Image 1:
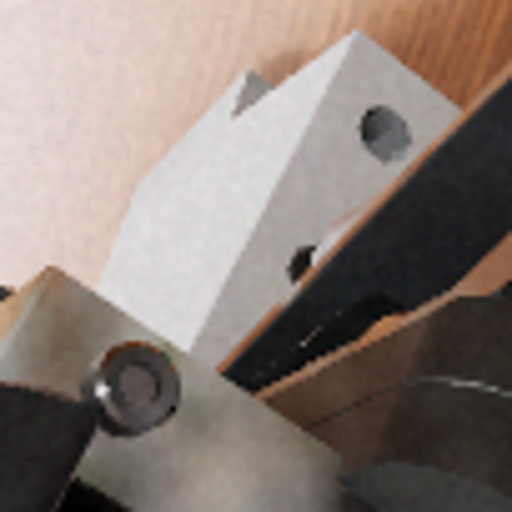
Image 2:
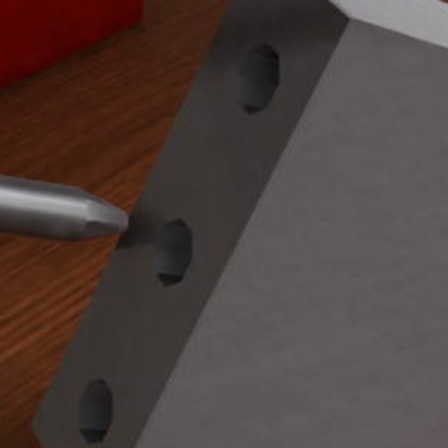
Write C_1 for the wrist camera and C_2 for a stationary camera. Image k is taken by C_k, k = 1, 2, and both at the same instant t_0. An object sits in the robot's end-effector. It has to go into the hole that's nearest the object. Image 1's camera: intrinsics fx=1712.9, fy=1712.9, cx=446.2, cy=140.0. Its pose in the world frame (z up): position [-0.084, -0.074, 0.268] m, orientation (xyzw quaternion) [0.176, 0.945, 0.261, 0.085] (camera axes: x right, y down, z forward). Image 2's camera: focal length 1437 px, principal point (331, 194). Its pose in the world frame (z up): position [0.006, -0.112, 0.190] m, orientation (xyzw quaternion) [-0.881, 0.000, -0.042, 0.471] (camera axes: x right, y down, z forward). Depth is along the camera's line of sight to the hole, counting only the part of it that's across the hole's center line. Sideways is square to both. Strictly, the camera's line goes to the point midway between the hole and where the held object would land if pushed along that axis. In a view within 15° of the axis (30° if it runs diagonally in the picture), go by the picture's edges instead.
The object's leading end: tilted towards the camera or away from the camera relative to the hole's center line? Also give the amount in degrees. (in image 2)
0°
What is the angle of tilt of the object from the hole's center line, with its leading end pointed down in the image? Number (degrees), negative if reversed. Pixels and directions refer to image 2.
-1
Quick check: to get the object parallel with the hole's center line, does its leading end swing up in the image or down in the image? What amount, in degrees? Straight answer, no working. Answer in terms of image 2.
down, 1°
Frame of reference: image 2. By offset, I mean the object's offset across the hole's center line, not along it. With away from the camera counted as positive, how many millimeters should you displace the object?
7 mm
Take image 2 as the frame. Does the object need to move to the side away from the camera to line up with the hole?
Yes
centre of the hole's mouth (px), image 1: (316, 276)
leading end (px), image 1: (318, 262)
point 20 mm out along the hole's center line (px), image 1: (392, 235)
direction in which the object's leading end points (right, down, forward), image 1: [-0.56, 0.36, 0.75]
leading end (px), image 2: (124, 223)
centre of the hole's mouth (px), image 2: (173, 252)
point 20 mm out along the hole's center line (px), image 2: (43, 231)
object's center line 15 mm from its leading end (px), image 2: (18, 207)
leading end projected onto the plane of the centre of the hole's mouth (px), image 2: (206, 237)
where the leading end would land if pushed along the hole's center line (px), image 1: (272, 288)
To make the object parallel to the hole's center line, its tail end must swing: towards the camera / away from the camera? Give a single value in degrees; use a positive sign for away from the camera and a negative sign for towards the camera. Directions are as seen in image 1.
-1
